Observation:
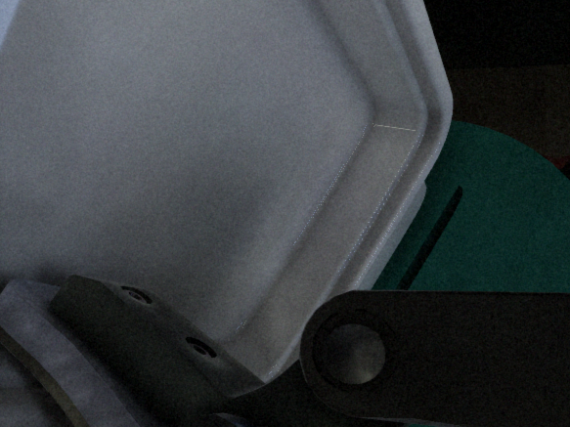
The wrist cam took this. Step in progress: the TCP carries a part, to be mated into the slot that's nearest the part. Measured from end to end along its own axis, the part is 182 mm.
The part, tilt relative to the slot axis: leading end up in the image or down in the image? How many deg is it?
up, 1°

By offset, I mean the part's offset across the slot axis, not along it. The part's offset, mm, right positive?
-3.8 mm

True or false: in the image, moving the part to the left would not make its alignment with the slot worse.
False

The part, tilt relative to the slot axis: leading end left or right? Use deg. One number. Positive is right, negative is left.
0

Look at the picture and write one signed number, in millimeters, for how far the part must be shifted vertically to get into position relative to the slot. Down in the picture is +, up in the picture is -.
+2.9 mm

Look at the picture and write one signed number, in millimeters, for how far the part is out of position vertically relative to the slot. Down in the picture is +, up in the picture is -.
-2.9 mm

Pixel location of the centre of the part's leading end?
(378, 272)

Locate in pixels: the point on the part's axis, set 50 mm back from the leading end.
(316, 226)

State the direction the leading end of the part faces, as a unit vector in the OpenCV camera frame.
[0.39, 0.32, 0.87]

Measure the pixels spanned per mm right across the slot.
3.1

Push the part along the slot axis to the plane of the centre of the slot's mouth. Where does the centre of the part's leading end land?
(389, 281)

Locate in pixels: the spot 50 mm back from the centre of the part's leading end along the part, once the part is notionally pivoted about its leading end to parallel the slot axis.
(315, 224)

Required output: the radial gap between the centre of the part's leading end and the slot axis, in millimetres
4.8 mm
